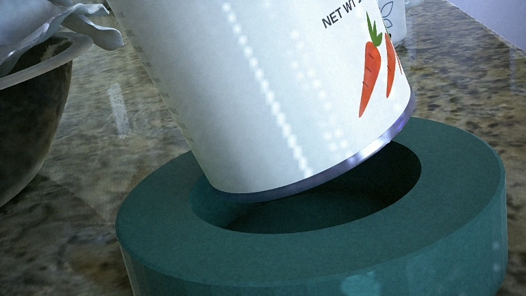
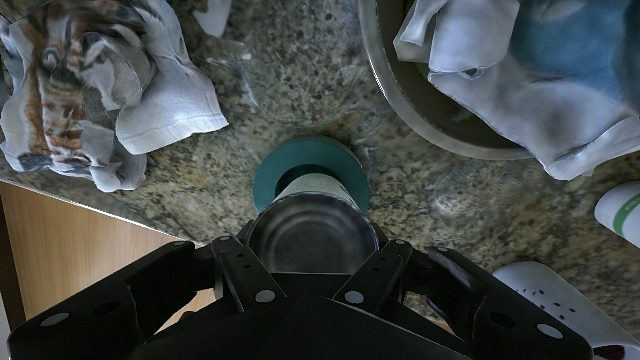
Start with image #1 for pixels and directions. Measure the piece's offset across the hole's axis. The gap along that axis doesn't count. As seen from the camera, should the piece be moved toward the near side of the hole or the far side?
near
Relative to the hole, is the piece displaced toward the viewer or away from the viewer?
Away from the viewer
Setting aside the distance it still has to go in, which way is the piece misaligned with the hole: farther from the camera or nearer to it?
Farther
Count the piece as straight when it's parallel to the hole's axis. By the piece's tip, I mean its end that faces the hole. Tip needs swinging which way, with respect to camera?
Toward the camera.
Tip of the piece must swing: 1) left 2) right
1
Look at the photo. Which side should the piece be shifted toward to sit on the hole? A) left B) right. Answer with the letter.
A
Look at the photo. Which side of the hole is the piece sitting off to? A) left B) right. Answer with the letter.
B
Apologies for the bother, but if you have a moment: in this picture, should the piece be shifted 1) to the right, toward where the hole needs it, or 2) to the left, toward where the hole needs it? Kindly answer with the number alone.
2
